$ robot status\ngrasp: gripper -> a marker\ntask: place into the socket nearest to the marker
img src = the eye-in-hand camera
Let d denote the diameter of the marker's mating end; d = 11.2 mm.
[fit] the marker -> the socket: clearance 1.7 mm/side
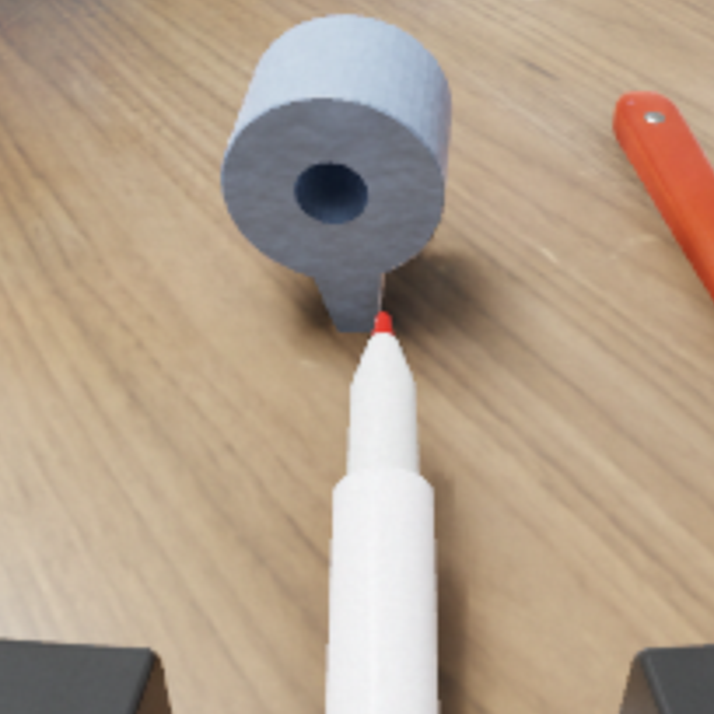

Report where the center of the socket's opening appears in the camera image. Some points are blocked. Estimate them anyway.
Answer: (331, 193)
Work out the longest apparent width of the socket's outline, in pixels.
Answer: 75 px
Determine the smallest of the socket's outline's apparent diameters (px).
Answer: 60 px
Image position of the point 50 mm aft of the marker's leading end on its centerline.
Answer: (383, 557)
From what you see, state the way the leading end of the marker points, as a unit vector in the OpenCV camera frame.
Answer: [0.04, -0.71, 0.70]
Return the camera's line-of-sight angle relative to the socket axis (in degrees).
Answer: 36.3°
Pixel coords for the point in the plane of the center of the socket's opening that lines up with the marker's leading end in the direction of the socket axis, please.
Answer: (394, 230)
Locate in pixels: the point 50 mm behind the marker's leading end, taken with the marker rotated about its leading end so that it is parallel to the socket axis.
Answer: (350, 532)
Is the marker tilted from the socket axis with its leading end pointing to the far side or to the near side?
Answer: Near side
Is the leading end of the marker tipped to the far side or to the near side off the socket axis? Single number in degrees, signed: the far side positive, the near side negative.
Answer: -6.6
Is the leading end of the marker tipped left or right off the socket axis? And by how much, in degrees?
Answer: Left, 6.7°
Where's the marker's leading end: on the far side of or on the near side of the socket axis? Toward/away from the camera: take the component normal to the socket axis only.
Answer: Far side
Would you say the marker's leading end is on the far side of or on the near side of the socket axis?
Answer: Far side
